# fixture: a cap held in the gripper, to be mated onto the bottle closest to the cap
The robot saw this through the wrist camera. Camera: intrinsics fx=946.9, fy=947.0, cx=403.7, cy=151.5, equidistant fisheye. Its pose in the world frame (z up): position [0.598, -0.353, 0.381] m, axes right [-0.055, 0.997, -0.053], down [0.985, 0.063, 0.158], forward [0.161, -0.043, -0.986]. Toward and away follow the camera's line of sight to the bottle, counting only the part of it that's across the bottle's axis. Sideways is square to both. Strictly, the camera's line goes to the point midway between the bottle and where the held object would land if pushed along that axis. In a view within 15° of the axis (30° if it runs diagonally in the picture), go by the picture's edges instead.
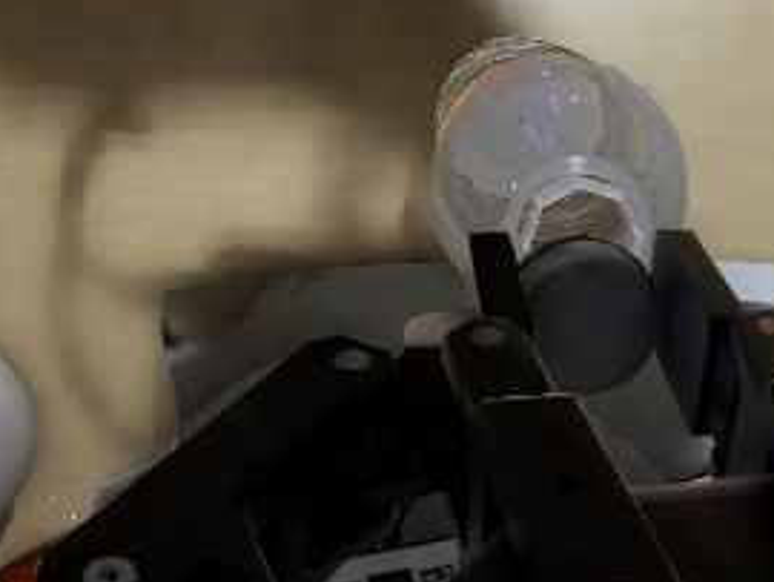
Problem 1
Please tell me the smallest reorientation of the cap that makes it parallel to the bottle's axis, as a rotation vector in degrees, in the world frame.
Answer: [3, 6, 0]
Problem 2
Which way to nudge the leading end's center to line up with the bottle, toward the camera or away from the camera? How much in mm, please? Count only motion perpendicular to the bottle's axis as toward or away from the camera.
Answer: Toward, 7.0 mm
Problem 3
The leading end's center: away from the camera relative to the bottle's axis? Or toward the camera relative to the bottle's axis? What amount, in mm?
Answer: Away, 7.0 mm
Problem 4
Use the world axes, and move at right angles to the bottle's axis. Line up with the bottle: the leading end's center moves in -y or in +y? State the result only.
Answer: +y
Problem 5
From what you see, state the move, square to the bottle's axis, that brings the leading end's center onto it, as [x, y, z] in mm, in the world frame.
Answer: [-9.3, 2.4, 0.0]
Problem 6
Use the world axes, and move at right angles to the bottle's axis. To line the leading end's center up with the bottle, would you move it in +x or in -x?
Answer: -x
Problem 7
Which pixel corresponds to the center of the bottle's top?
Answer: (583, 241)
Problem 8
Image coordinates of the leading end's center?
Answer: (577, 314)
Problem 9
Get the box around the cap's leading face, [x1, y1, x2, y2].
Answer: [498, 233, 654, 391]
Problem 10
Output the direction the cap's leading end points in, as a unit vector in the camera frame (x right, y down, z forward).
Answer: [0.00, -0.06, 1.00]
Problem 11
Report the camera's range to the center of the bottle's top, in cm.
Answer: 19.0 cm
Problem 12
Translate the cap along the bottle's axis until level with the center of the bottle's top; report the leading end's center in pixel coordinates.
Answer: (567, 285)
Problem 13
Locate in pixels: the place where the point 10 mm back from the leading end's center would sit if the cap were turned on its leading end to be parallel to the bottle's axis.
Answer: (585, 332)
